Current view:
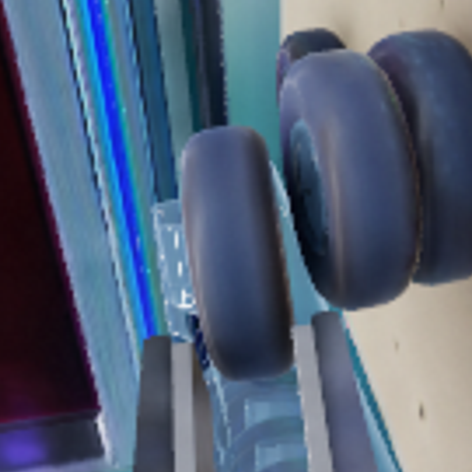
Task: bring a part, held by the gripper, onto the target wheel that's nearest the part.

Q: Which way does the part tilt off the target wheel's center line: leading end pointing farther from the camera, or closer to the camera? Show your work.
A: If it were straight, the part would be seen about 80° from end-on
It's seen about 91° from end-on
Its rear end leans 91 - 80 = 11° farther from the camera, so its leading end points closer to the camera
Final answer: Closer
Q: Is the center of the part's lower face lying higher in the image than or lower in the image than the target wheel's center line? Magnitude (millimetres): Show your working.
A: Leading end at (283, 248), target wheel at (302, 188)
Gap along the axis ≈ 4.4 mm
Pushed straight on, it lands at (308, 243)
Its miss has a component of 55.8 px down in the image
Scale that way ≈ 5.86 px/mm
Offset = 55.8 / 5.86 = 9.5 mm
Final answer: Lower, 9.5 mm
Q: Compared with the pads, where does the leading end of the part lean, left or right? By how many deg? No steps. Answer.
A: Right, 90°
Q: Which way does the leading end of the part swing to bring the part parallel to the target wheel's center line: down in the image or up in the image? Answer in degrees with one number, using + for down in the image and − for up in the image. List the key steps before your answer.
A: Leading end at (283, 248)
10 mm back along its center line: (226, 256)
If it were straight, that would be at (226, 258)
The difference has a component of 1.4 px up in the image
At about 5.84 px/mm, that's 1.4 / 5.84 = 0.2 mm
Its rear end leans asin(0.2 / 10) = 1° that way, so its leading end points down in the image
Final answer: -1
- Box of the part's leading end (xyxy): [265, 130, 300, 365]
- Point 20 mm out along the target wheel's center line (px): (185, 207)
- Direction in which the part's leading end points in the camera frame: [0.99, -0.15, -0.01]
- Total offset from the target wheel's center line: 10.1 mm
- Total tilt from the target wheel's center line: 11°
